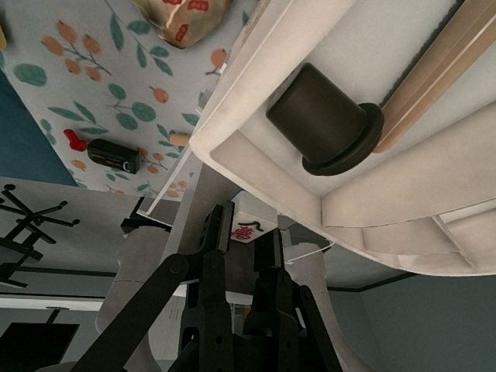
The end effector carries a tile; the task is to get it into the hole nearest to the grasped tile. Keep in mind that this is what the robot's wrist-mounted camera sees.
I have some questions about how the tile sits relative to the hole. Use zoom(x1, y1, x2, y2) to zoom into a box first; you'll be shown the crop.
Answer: zoom(170, 190, 270, 290)
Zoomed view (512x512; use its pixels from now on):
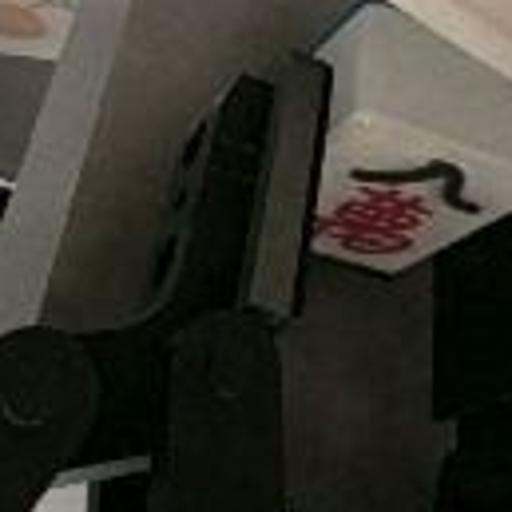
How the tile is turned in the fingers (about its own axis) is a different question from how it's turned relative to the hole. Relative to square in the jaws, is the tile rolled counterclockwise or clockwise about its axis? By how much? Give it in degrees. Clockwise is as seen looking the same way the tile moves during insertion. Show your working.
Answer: Across its leading end, its midline runs from (233, 164) to (396, 216)
Square in the fingers, that would run from (234, 162) to (396, 219)
So it's rolled about 1° counterclockwise
Answer: counterclockwise, 1°
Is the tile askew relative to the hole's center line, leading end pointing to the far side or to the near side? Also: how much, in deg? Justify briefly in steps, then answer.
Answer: If it were straight, the tile would be seen about 42° from end-on
It's seen about 35° from end-on
Its tail end leans 42 - 35 = 7° to the near side, so its leading end points to the far side
Answer: far side, 7°
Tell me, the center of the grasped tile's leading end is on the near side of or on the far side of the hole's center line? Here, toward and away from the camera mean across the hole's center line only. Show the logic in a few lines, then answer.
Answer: Leading end at (318, 192), hole at (316, 191)
Gap along the axis ≈ 2.2 mm
Pushed straight in, it lands at (311, 196)
Its miss has a component of 6.7 px to the near side
Scale that way ≈ 4.41 px/mm
Offset = 6.7 / 4.41 = 1.5 mm
Answer: near side
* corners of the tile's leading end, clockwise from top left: (244, 107), (400, 162), (393, 276), (221, 227)
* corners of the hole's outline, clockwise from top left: (238, 96), (395, 163), (394, 285), (216, 226)
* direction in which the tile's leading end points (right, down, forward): [-0.54, 0.51, 0.67]
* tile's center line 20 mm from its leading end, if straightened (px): (390, 142)
